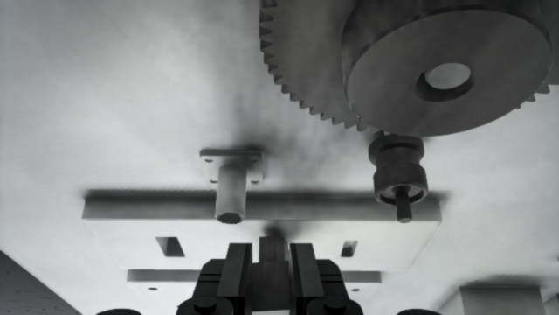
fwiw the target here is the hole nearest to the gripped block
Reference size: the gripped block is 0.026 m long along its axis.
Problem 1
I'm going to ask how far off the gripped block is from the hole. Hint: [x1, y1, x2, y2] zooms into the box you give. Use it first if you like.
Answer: [200, 135, 380, 315]
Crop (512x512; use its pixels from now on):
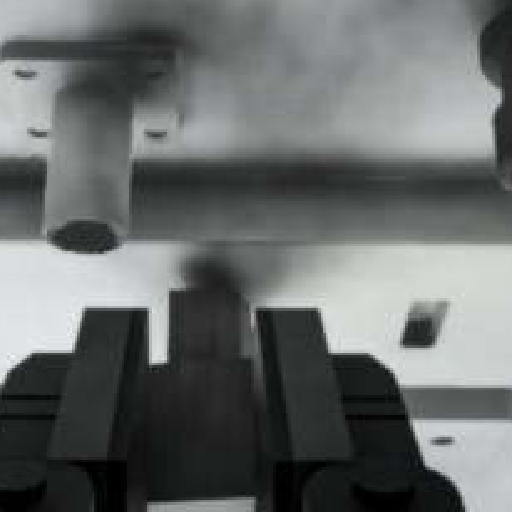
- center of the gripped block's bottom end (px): (215, 319)
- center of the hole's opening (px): (211, 321)
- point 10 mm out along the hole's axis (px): (210, 398)
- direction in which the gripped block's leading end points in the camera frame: [0.00, -0.81, 0.59]
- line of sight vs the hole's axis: 68.9 degrees
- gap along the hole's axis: 3.1 mm
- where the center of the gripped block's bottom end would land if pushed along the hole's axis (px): (216, 295)

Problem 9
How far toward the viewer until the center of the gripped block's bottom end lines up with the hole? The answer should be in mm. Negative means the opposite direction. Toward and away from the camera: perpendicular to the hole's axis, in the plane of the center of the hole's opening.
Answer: -8.8

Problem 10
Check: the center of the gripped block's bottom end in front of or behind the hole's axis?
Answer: in front

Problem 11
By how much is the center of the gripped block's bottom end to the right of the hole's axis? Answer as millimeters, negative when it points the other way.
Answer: 0.5
